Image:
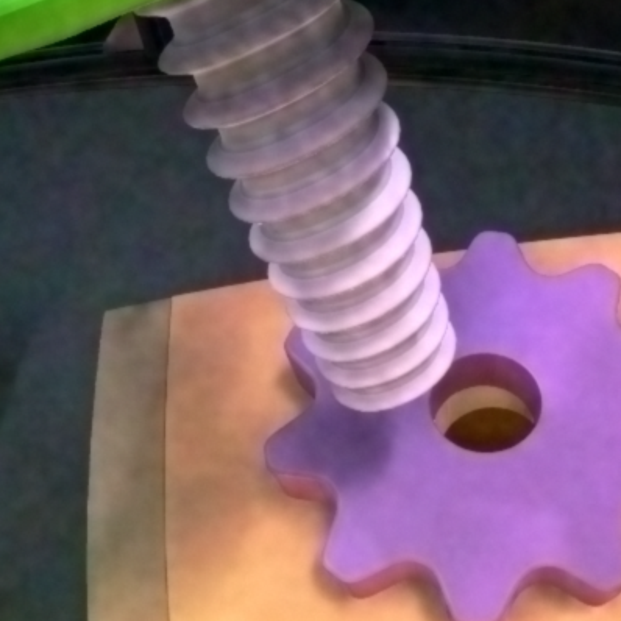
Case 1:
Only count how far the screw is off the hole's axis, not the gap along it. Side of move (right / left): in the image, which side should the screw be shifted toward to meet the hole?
Right

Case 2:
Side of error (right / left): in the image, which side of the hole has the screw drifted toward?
Left

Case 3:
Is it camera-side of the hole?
Yes.

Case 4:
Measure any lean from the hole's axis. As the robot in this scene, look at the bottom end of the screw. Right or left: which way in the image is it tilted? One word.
right

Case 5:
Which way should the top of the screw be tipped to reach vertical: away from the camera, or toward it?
toward
